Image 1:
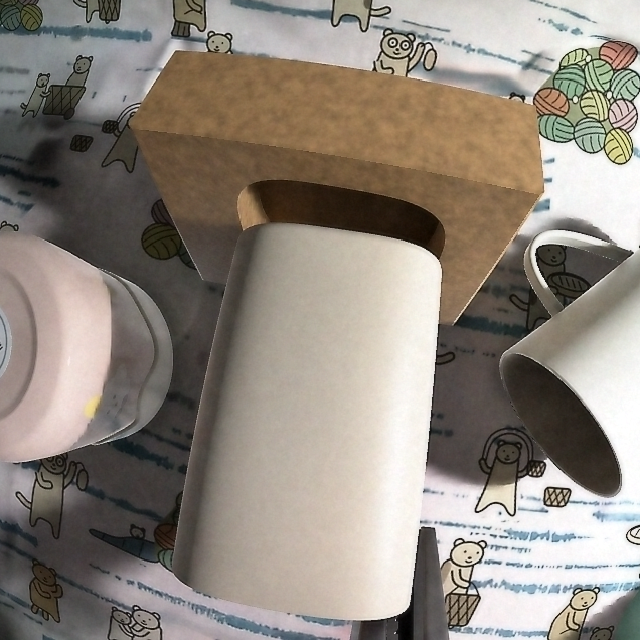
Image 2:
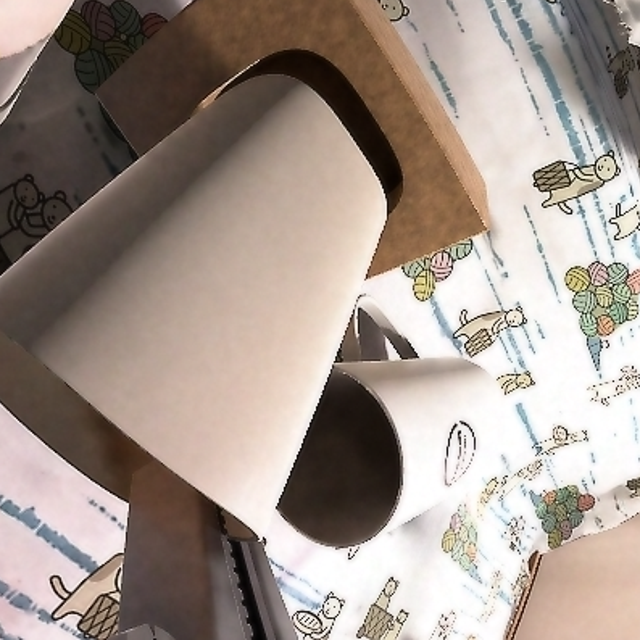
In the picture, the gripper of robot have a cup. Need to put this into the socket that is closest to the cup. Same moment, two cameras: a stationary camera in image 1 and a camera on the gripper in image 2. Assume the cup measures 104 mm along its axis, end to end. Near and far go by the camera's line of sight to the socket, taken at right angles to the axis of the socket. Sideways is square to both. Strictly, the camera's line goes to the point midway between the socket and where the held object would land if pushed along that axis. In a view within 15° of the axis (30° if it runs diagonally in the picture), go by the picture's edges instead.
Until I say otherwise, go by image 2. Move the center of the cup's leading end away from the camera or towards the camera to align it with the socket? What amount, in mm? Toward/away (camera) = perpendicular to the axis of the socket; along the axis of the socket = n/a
4 mm towards
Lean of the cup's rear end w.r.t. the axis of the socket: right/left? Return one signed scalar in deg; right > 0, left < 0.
-0.6
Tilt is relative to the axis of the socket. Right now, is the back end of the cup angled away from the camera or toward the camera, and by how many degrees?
Away from the camera, 7.5 degrees
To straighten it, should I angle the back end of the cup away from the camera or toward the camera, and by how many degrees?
Toward the camera, 7.5 degrees
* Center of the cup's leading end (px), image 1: [339, 266]
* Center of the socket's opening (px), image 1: [338, 247]
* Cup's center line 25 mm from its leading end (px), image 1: [328, 337]
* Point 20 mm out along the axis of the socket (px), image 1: [326, 300]
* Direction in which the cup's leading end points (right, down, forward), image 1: [0.13, -0.92, 0.37]
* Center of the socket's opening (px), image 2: [288, 163]
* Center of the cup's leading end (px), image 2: [277, 177]
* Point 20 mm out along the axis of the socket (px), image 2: [267, 190]
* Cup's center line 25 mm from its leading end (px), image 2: [244, 221]
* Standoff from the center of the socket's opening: 5 mm
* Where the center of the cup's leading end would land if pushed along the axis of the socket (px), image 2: [282, 171]
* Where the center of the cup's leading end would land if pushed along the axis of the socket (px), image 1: [342, 253]
